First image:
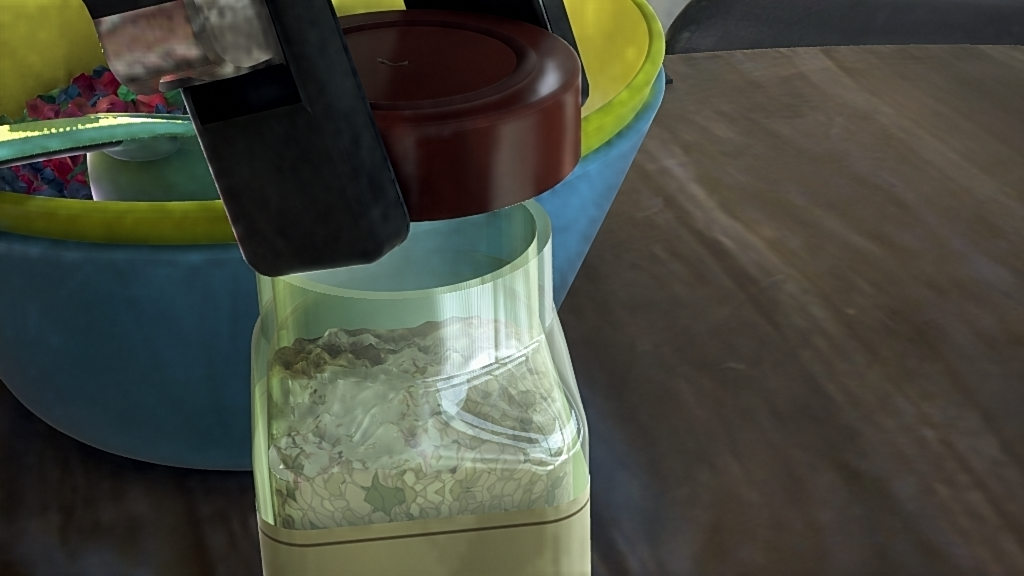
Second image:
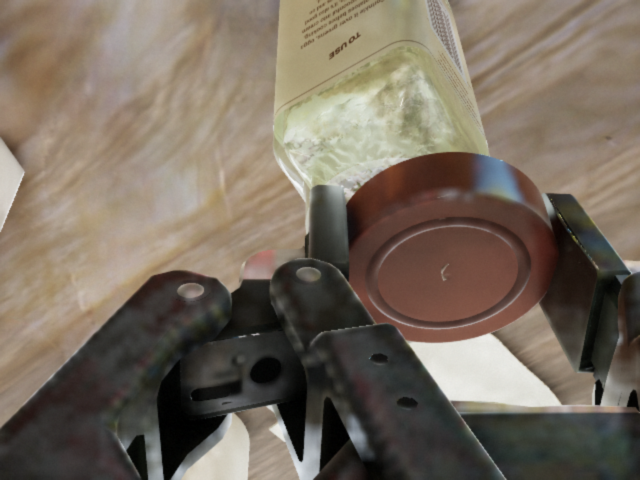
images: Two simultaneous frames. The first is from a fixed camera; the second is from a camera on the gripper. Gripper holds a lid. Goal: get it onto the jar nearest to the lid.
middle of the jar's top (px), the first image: (402, 231)
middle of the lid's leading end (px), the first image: (410, 151)
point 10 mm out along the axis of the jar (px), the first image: (398, 159)
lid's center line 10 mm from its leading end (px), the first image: (407, 80)
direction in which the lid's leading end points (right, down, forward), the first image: [0.02, 0.89, 0.46]
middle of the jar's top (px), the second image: (391, 224)
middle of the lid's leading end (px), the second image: (440, 233)
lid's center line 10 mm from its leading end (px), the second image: (445, 268)
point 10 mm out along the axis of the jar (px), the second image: (394, 257)
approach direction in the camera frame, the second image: [-0.01, -0.71, 0.71]
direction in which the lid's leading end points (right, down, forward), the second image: [-0.01, -0.71, 0.70]
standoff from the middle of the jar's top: 0.67 cm
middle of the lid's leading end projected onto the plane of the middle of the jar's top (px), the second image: (436, 212)
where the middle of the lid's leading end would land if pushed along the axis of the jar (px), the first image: (413, 198)
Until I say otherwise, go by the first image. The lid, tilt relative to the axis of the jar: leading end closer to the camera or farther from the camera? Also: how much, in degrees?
0 deg
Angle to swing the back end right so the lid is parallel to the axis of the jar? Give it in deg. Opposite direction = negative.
0
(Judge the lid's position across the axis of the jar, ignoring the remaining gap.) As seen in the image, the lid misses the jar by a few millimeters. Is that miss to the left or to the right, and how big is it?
To the right, 1.7 mm
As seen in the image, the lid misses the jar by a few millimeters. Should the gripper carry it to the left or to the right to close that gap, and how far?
To the left, 1.7 mm
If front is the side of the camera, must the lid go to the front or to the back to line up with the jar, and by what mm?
To the front, 10.2 mm.
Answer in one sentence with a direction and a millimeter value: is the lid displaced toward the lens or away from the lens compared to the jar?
It is displaced 10.2 mm away from the lens.
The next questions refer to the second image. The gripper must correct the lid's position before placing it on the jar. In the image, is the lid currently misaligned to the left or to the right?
To the right
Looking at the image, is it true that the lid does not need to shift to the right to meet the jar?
Yes
